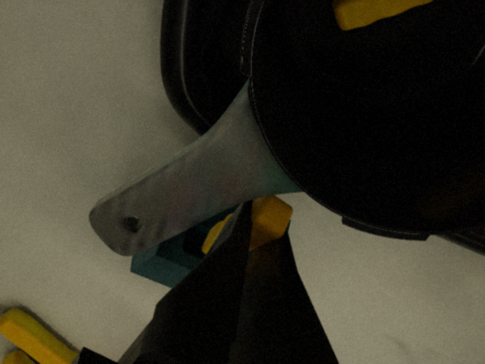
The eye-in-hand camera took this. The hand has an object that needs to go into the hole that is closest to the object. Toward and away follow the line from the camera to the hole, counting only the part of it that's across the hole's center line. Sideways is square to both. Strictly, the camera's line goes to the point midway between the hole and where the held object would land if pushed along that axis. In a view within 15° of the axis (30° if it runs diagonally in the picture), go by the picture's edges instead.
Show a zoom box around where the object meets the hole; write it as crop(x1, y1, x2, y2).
crop(170, 190, 280, 300)
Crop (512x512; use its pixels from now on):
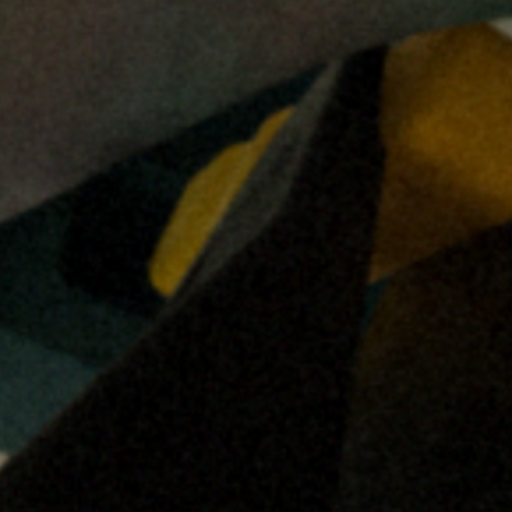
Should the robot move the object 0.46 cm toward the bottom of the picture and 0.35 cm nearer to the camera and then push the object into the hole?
No. That move goes the wrong way. Twist the object 8.2° anticlockwise, as seen from its back end. Shift the object 0.46 cm toward the top of the picture and 0.35 cm nearer to the camera. Then guide it straight in.
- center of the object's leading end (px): (210, 259)
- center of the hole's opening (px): (145, 237)
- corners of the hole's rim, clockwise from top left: (99, 137), (234, 197), (191, 338), (51, 278)
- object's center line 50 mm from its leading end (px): (478, 115)
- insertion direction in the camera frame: [-0.43, 0.31, 0.85]
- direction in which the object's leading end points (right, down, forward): [-0.43, 0.30, 0.85]
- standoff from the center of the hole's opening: 0.20 cm
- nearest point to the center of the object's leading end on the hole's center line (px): (153, 232)
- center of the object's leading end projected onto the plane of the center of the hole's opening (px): (202, 264)
